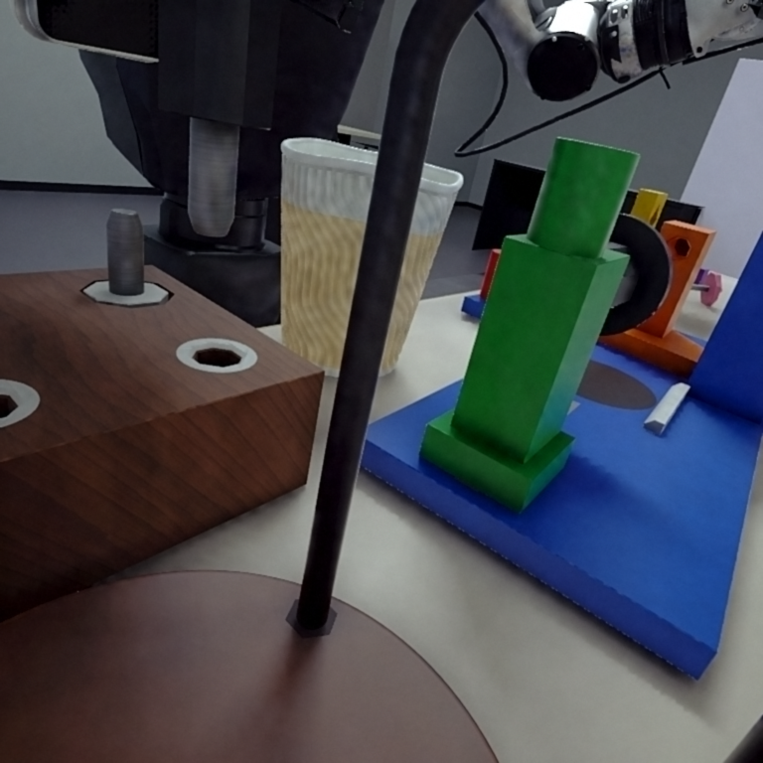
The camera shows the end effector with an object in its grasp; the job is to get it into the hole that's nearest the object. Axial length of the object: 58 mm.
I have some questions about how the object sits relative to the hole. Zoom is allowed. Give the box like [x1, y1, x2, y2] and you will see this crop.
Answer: [20, 50, 400, 430]
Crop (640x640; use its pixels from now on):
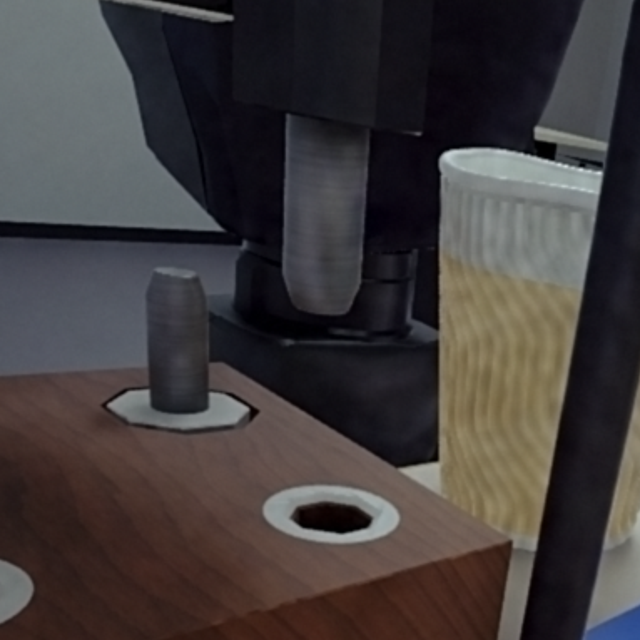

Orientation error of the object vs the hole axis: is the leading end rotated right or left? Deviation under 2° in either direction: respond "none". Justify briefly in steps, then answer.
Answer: Leading end at (320, 308)
30 mm back along its center line: (331, 62)
If it were straight, that would be at (333, 63)
The difference has a component of 2.0 px left
At about 8.71 px/mm, that's 2.0 / 8.71 = 0.2 mm
Its back end leans asin(0.2 / 30) = 0° that way
=> none

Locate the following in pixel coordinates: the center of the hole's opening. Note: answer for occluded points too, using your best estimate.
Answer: (332, 512)

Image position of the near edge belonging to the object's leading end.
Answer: (319, 315)

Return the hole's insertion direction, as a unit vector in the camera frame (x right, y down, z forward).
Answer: [-0.19, 0.88, 0.44]

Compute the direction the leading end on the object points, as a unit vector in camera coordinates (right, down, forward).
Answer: [-0.18, 0.88, 0.43]

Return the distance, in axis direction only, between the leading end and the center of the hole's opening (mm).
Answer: 31.3 mm

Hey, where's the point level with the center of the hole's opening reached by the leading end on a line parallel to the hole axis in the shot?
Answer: (310, 514)

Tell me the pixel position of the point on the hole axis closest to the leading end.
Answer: (345, 309)
